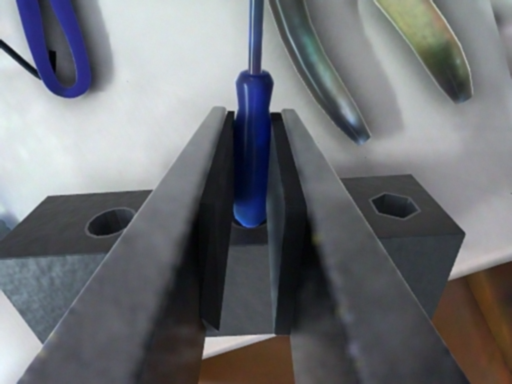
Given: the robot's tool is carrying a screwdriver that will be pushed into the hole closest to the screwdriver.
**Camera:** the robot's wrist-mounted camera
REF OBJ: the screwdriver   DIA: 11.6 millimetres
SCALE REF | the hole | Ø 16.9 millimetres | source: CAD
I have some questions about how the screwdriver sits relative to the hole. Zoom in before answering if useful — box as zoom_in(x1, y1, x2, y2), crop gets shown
zoom_in(90, 70, 340, 320)
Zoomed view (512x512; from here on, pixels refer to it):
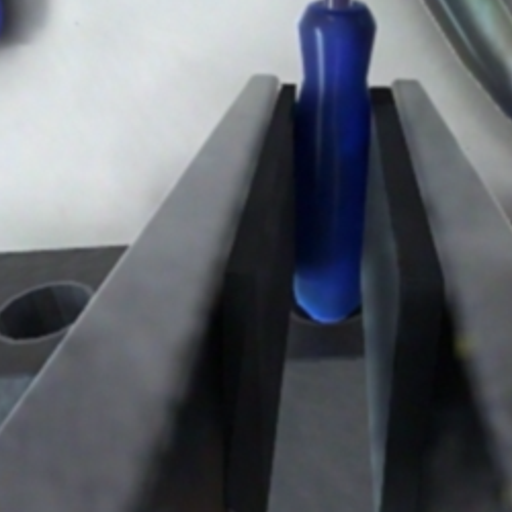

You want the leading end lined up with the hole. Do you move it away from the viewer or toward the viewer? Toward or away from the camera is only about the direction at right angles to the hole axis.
away

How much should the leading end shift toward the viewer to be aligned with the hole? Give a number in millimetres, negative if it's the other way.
-8.8

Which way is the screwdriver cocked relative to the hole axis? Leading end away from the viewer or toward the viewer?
away

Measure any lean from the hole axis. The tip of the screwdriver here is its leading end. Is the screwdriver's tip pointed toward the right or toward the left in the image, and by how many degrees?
Toward the left, 5°
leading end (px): [328, 304]
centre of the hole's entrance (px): [330, 293]
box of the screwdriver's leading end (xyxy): [300, 285, 357, 326]
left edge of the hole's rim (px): [284, 297]
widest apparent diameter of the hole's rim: 91 px
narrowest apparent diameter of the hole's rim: 53 px
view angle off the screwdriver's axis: 44 deg
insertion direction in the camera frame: [0.06, 0.84, 0.53]
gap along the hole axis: 4.1 mm
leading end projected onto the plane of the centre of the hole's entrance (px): [330, 323]
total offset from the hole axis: 8.8 mm
